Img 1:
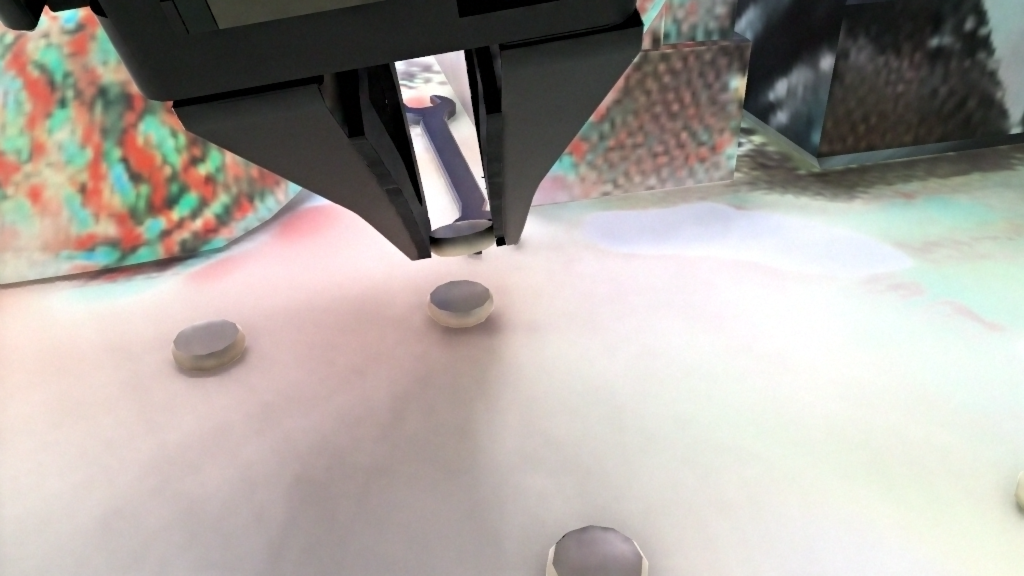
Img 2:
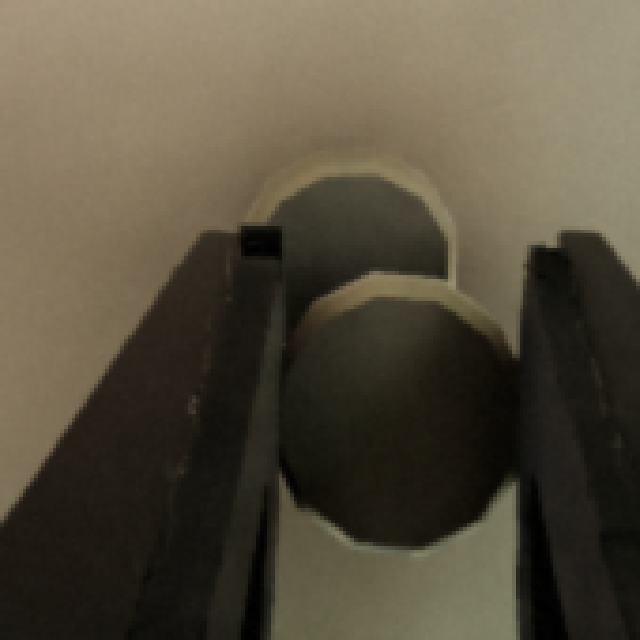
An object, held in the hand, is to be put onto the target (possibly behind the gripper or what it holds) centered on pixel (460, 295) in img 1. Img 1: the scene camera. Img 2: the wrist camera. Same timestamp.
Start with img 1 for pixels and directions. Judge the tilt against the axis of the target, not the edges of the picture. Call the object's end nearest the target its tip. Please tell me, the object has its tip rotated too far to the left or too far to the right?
Too far to the right.
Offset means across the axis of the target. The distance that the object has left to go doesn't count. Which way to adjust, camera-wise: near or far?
Far.
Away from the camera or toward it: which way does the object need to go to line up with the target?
away
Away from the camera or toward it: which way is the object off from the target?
toward
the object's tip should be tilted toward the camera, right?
no
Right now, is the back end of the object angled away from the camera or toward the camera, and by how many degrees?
Away from the camera, 14 degrees
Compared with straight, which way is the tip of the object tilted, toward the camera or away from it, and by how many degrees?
Toward the camera, 14°
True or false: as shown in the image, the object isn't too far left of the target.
True
